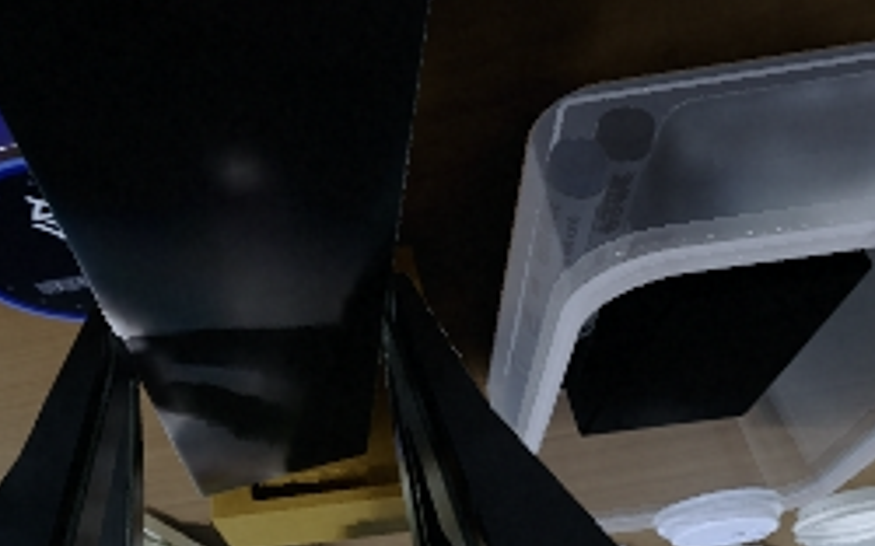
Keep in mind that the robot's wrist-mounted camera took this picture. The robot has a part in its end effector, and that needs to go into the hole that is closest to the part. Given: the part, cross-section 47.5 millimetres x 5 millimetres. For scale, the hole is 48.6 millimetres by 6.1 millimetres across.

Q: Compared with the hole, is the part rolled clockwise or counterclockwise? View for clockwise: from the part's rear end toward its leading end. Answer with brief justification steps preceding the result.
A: Across its leading end, its midline runs from (199, 491) to (365, 446)
Matched to the hole, that would run from (197, 476) to (369, 460)
So it's rolled about 10° counterclockwise
So: counterclockwise
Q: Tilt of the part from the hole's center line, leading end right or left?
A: left
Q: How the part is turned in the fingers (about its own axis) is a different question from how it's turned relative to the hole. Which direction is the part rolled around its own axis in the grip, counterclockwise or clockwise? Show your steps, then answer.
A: Across its leading end, its midline runs from (199, 491) to (365, 446)
Square in the fingers, that would run from (197, 476) to (369, 460)
So it's rolled about 10° counterclockwise
So: counterclockwise
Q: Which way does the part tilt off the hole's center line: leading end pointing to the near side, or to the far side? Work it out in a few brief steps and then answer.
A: If it were straight, the part would be seen about 22° from end-on
It's seen about 17° from end-on
Its rear end leans 22 - 17 = 5° to the near side, so its leading end points to the far side
So: far side
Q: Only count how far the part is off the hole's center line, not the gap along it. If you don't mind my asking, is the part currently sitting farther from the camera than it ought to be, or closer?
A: farther
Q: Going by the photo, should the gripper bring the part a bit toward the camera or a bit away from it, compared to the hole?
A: A bit toward the camera, 5.2 mm.
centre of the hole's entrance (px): (336, 480)
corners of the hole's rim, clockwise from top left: (250, 480), (421, 459), (425, 480), (251, 501)
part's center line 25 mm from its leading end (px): (278, 439)
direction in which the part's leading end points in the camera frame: [0.04, 0.52, 0.85]
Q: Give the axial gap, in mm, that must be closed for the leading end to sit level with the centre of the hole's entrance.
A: Hard to tell from this far: roughly 0 to 22 mm. A closer look would settle it.
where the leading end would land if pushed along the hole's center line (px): (287, 478)
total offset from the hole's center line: 13.9 mm
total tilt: 7°
